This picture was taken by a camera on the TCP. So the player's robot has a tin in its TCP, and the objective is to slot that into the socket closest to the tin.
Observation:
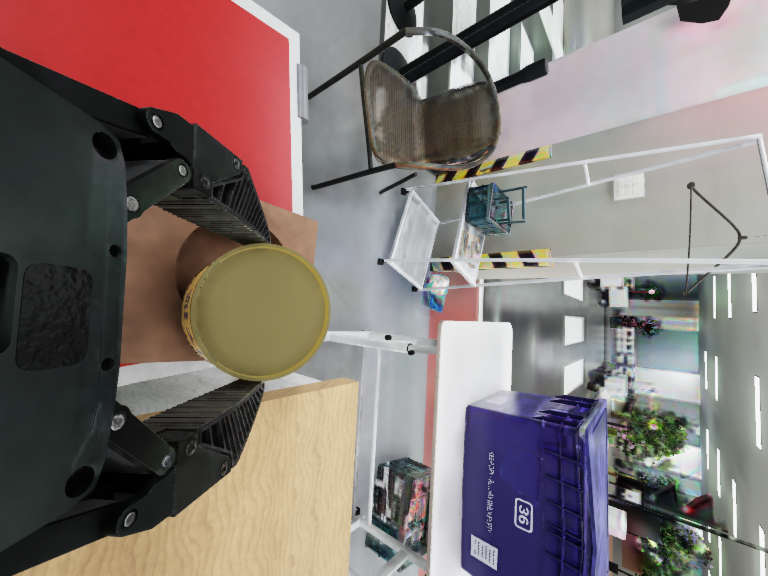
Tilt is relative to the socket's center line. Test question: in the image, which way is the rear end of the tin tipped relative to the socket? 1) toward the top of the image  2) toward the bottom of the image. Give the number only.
1
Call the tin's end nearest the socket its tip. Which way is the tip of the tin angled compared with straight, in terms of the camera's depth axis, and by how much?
Away from the camera, 11°
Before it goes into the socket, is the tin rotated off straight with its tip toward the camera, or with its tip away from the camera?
It's rotated with its tip away from the camera.
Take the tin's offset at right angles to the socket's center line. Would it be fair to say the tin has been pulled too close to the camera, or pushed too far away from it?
pushed
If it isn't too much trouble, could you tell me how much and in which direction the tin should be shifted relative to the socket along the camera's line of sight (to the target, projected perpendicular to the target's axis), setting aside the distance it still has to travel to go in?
1.7 mm toward the camera
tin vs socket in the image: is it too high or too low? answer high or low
low
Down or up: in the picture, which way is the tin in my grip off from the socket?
down
